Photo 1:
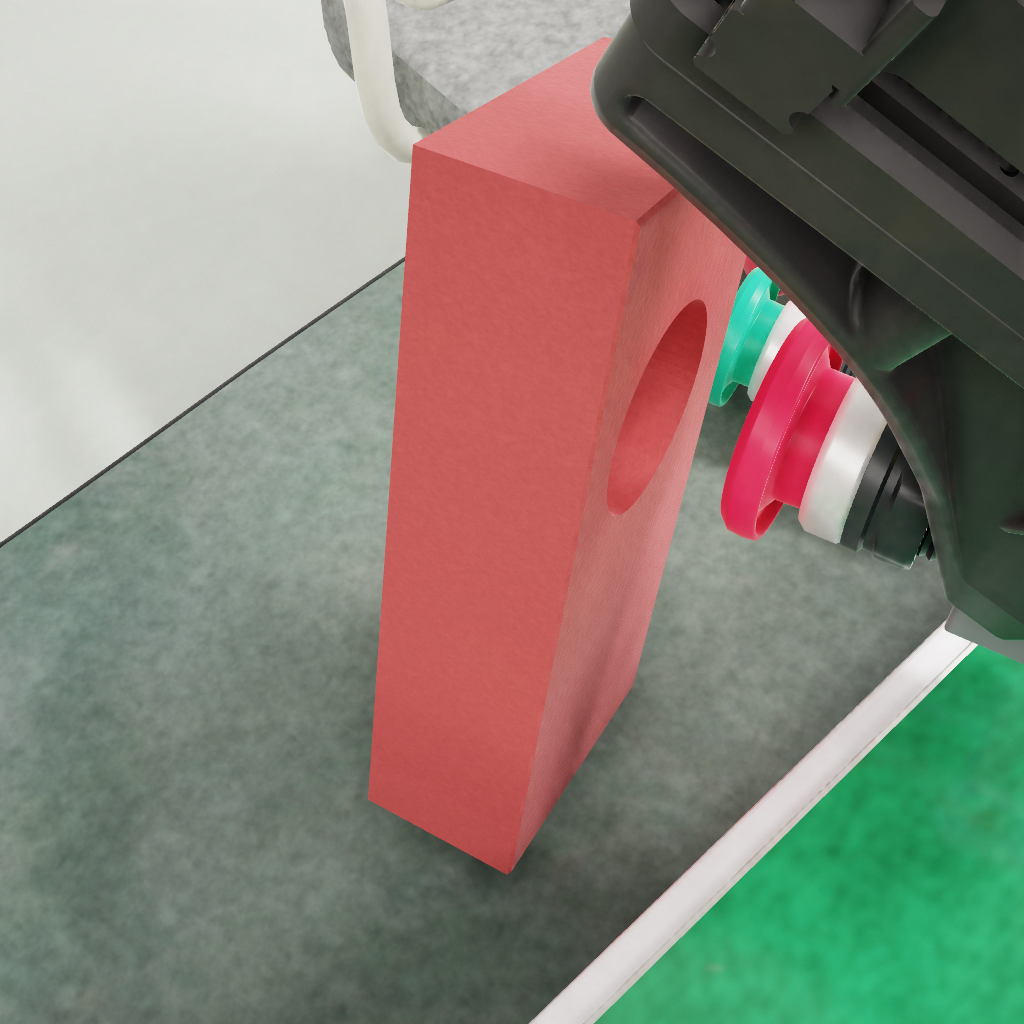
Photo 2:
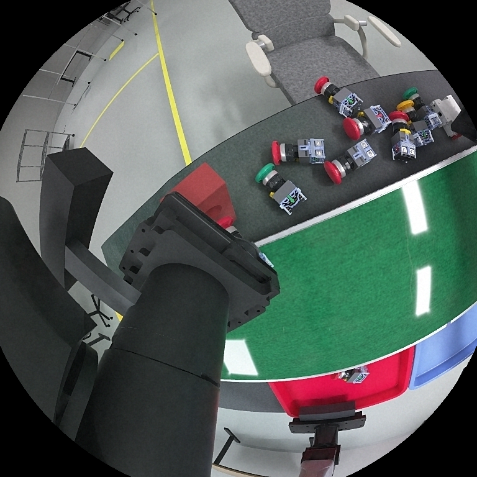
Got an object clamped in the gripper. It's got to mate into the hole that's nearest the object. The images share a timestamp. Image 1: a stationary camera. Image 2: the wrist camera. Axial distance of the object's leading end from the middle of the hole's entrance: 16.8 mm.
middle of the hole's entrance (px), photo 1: [658, 409]
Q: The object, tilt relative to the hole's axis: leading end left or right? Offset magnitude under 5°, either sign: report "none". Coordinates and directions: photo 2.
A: none
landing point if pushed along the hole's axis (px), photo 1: [665, 381]
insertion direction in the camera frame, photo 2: [-0.65, -0.74, 0.15]
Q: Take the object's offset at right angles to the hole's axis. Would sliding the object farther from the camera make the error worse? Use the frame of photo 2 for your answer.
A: No
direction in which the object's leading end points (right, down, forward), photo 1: [-0.87, -0.39, 0.31]
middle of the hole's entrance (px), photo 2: [209, 216]
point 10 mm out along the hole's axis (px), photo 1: [711, 430]
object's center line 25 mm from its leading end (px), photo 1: [901, 472]
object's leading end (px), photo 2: [216, 225]
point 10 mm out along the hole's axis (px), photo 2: [214, 222]
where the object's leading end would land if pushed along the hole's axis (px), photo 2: [208, 215]
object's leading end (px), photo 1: [757, 416]
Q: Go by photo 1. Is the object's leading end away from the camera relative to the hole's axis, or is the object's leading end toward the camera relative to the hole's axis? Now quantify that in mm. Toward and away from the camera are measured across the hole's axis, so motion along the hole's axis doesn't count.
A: toward, 3.1 mm
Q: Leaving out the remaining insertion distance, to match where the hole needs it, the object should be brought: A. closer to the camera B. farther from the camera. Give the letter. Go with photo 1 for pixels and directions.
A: B
